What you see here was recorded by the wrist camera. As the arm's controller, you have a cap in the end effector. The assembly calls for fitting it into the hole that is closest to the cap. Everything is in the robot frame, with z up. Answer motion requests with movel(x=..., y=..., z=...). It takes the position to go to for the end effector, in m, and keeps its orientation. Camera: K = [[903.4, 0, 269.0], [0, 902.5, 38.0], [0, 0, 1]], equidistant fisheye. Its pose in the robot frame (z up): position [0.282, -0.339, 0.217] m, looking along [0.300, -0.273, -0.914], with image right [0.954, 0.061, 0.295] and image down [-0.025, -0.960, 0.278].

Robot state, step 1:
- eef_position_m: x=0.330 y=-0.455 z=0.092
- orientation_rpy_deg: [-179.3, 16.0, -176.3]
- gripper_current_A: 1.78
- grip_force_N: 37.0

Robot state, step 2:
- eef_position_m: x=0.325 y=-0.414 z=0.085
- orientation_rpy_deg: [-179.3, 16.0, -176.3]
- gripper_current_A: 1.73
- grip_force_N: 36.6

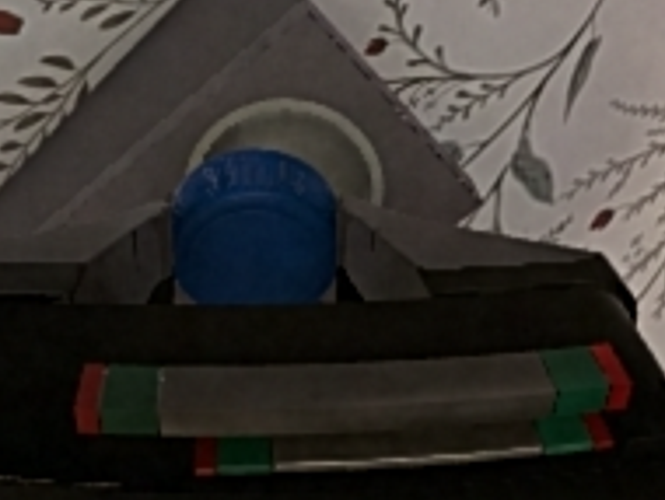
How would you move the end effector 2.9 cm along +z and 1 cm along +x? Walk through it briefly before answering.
Now at x=0.325 y=-0.414 z=0.085
Move by x=0.010 y=0.000 z=0.029
x: 0.325 + 0.010 = 0.335
y: -0.414 + 0.000 = -0.414
z: 0.085 + 0.029 = 0.114
So: movel(x=0.335, y=-0.414, z=0.114)

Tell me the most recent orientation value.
[-179.3, 16.0, -176.3]

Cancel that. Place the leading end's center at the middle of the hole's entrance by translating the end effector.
movel(x=0.335, y=-0.416, z=0.072)
